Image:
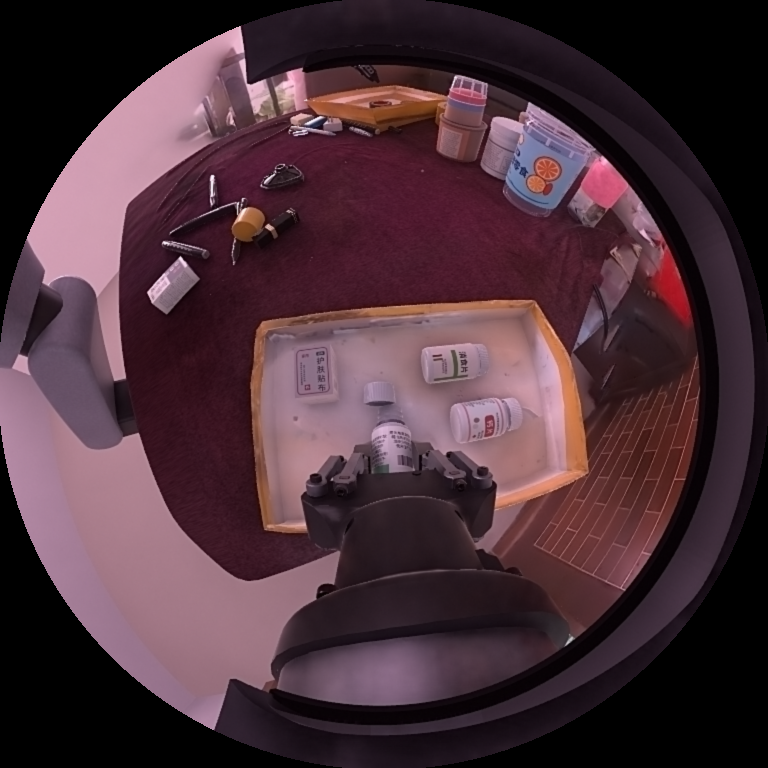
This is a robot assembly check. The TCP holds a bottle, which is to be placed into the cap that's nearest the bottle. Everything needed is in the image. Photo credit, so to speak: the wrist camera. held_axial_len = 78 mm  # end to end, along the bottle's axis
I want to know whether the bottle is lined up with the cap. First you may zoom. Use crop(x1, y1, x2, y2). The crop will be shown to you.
crop(330, 390, 430, 490)
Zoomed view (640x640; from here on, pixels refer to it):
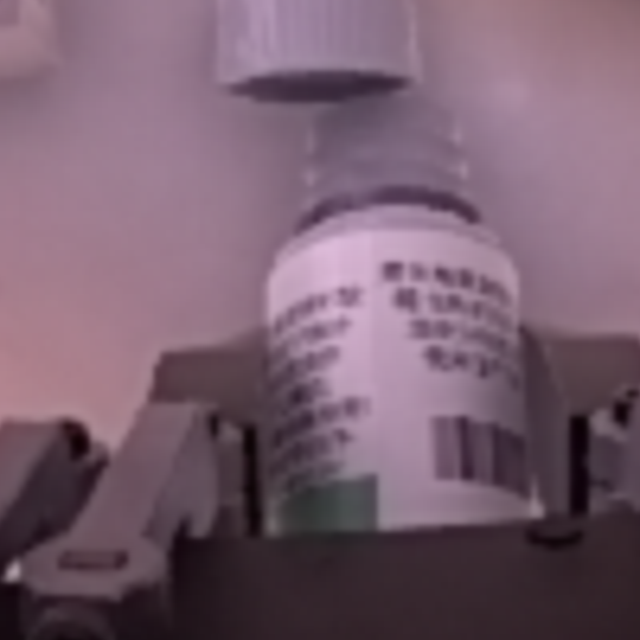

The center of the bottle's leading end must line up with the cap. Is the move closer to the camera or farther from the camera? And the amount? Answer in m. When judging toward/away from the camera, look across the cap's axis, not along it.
Unclear from this view: probably between 0.0250 m closer and 0.0030 m closer. A closer look or another angle would help.

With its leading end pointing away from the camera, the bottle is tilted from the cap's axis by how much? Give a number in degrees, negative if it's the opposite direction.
24

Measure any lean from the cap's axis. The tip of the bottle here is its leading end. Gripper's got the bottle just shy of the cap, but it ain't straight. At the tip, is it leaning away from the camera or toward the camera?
Away

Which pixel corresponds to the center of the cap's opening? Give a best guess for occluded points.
(318, 87)

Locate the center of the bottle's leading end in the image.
(383, 134)

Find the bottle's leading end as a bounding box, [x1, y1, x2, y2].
[308, 93, 459, 172]

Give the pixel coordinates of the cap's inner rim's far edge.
(320, 101)

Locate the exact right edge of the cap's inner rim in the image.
(410, 83)

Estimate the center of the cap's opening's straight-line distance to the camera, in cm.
23.6 cm

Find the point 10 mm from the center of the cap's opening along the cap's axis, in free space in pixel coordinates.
(320, 158)

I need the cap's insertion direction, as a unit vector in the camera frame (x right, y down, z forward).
[-0.03, -0.97, 0.24]

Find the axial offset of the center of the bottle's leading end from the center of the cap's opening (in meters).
0.0061 m

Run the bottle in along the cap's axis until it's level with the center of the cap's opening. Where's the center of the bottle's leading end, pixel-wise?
(382, 91)

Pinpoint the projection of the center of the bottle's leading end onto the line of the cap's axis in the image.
(319, 130)
